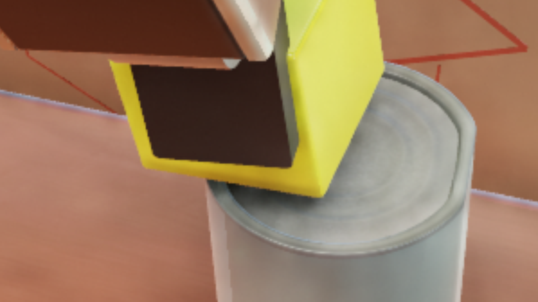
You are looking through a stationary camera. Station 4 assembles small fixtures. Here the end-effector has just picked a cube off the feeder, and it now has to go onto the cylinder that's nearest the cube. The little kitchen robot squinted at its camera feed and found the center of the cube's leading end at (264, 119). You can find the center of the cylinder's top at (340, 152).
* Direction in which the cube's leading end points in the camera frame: [0.27, 0.66, 0.70]
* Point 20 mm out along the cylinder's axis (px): (340, 58)
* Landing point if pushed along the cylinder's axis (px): (265, 141)
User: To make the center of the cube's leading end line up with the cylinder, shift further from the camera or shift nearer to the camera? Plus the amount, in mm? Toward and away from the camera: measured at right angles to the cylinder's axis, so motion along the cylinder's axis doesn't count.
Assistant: 3 mm nearer
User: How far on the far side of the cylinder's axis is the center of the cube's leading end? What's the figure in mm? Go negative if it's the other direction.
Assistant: 3
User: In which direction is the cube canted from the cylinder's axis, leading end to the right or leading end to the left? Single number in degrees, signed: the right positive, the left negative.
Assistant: 7
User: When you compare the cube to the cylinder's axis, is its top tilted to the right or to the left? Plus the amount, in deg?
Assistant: 7° left
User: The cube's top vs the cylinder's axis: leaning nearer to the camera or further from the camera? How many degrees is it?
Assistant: 1° further
